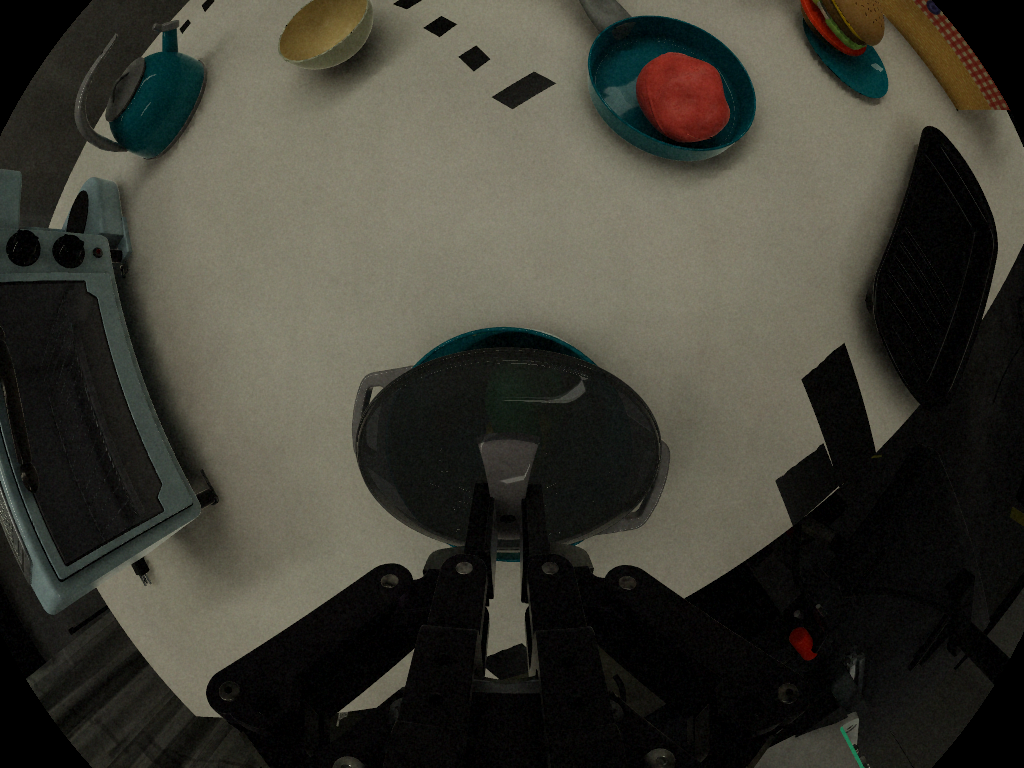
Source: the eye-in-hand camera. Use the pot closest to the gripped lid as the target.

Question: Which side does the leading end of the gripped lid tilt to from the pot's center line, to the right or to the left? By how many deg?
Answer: left, 13 degrees

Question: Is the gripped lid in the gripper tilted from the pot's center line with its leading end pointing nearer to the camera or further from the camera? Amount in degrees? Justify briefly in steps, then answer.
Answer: Leading end at (508, 474)
10 mm back along its center line: (508, 496)
If it were straight, that would be at (505, 484)
The difference has a component of 11.5 px further from the camera
At about 2.56 px/mm, that's 11.5 / 2.56 = 4.5 mm
Its back end leans asin(4.5 / 10) = 27° that way, so its leading end points nearer to the camera
So: nearer, 27 degrees

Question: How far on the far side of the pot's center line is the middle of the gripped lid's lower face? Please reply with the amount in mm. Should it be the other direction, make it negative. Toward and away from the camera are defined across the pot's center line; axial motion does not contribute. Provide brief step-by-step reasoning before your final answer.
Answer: Leading end at (508, 474), pot at (503, 457)
Gap along the axis ≈ 27.4 mm
Pushed straight on, it lands at (515, 450)
Its miss has a component of 10.0 px nearer to the camera
Scale that way ≈ 2.14 px/mm
Offset = 10.0 / 2.14 = 4.7 mm
So: -4.7

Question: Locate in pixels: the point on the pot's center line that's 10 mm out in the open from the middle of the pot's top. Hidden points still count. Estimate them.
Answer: (501, 465)

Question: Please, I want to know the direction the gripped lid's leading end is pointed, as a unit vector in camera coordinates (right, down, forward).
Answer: [0.00, -0.63, 0.78]
